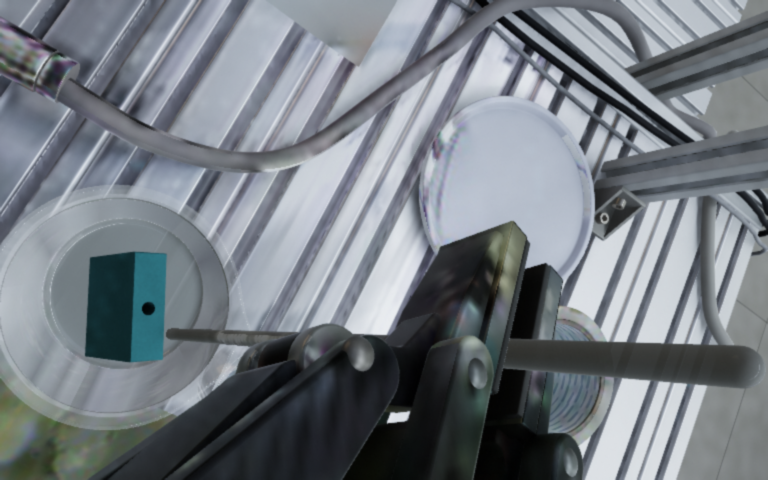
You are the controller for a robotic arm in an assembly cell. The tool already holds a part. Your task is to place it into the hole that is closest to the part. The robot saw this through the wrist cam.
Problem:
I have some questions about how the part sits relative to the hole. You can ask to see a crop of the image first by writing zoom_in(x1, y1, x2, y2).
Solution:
zoom_in(130, 280, 230, 380)
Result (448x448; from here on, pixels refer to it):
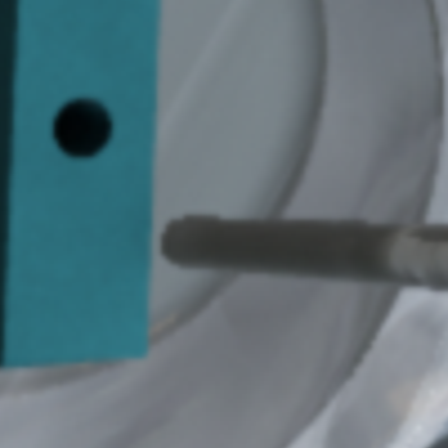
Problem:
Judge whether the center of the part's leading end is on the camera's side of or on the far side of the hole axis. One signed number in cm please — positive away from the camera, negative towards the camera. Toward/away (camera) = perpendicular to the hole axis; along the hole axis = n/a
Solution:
+1.12
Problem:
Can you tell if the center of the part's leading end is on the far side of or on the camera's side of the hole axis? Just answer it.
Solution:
far side
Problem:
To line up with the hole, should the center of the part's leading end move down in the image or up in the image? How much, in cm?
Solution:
up, 1.14 cm
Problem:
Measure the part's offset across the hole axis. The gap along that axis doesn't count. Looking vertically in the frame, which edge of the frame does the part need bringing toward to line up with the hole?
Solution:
The top edge
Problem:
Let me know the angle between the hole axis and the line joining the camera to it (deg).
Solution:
26.8 deg
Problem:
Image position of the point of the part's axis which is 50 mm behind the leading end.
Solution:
(343, 251)
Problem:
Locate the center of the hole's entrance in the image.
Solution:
(82, 127)
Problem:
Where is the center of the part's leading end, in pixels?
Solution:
(180, 241)
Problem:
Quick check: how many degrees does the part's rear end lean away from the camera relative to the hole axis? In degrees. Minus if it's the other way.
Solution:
-12.8
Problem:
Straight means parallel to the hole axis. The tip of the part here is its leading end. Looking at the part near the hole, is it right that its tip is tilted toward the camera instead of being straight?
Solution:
No
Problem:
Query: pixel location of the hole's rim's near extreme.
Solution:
(53, 126)
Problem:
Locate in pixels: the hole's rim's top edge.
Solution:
(85, 97)
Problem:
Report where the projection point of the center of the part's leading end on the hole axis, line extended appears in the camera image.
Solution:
(88, 127)
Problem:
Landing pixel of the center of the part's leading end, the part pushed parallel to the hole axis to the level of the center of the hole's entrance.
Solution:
(174, 241)
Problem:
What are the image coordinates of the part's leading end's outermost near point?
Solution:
(156, 241)
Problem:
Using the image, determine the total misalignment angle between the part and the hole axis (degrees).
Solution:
12.8 deg
